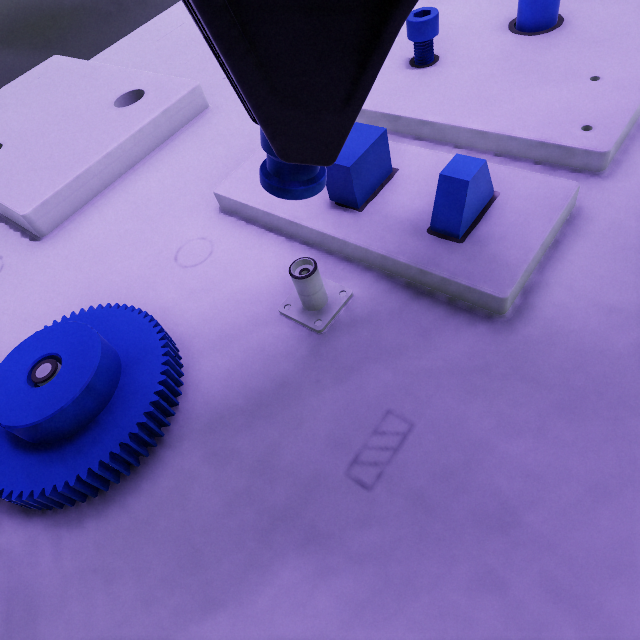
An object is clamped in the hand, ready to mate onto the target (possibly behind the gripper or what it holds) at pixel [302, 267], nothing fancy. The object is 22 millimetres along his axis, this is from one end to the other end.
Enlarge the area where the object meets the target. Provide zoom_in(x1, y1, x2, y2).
zoom_in(240, 100, 490, 350)
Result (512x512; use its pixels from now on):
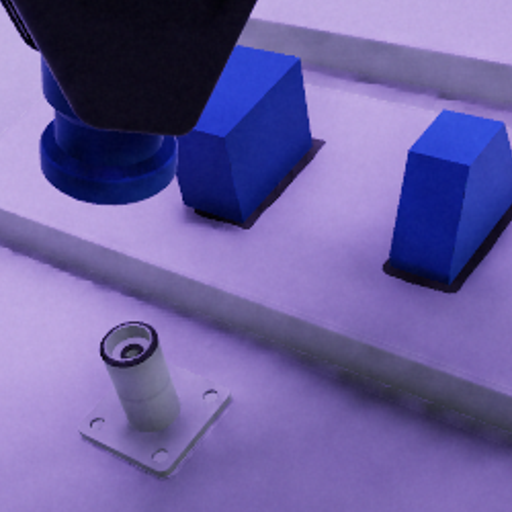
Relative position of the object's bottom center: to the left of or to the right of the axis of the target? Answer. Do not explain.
Right
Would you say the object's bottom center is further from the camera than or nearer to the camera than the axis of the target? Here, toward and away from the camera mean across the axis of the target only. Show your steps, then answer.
Bottom at (108, 167), target at (128, 342)
Gap along the axis ≈ 31.2 mm
Pushed straight on, it lands at (171, 358)
Its miss has a component of 30.3 px nearer to the camera
Scale that way ≈ 5.22 px/mm
Offset = 30.3 / 5.22 = 5.8 mm
Final answer: Nearer
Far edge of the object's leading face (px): (95, 130)
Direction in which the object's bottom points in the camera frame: [-0.05, 0.65, 0.76]
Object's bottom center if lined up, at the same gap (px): (57, 153)
